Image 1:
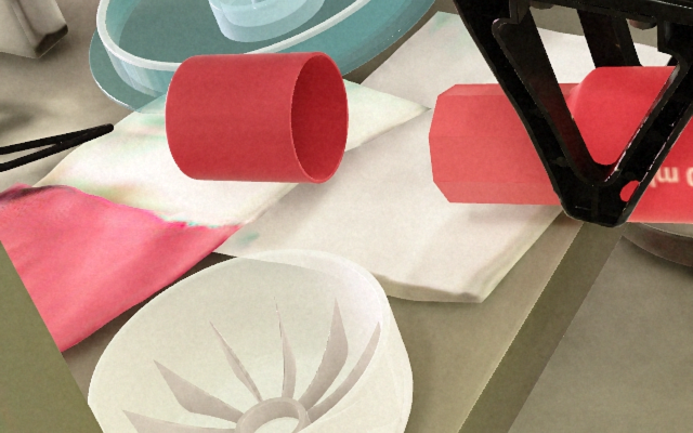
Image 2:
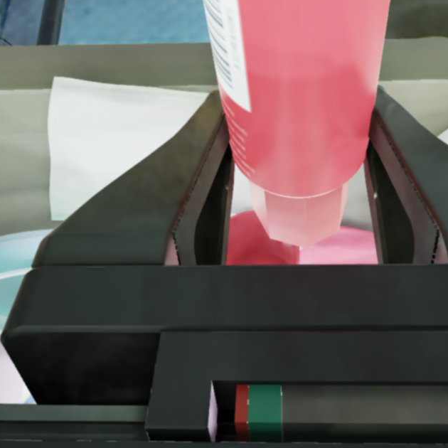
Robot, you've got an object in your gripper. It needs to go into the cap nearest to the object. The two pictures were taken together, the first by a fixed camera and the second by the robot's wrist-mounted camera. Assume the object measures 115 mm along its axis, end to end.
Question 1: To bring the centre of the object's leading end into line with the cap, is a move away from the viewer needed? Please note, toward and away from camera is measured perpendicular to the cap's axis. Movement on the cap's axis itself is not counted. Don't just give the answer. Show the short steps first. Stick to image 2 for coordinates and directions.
Image 2: leading end at (299, 204), cap at (253, 252)
Image 1: leading end at (452, 143), cap at (320, 117)
Let g be the gap along the axis, d the offset away from image 2's camera, and s the offset to the right in image 2
s ≈ 17.3 mm
In image 2 it looks 10.9 mm out along the axis: 0.41 g + 0.91 d - 0.08 s = 10.9
In image 1 it looks 31.7 mm out along the axis: 0.89 g + 0.28 d - 0.35 s = 31.7
Solving: g = 44.5 mm, d = -6.5 mm
Final answer: yes
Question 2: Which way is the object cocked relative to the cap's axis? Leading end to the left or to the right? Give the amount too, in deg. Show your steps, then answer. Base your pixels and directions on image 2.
Leading end at (299, 204)
50 mm back along its center line: (297, 105)
If it were straight, that would be at (295, 104)
The difference has a component of 2.4 px to the right
At about 4.18 px/mm, that's 2.4 / 4.18 = 0.6 mm
Its back end leans asin(0.6 / 50) = 1° that way, so its leading end points to the left
Final answer: 1° left
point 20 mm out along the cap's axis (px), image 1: (390, 117)
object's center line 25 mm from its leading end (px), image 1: (550, 143)
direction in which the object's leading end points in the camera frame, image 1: [-0.89, -0.02, 0.45]
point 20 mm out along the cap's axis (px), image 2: (248, 227)
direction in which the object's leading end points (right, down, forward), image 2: [0.06, 0.62, 0.78]
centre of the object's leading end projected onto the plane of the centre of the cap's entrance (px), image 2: (302, 262)
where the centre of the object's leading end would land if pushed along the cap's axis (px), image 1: (288, 142)
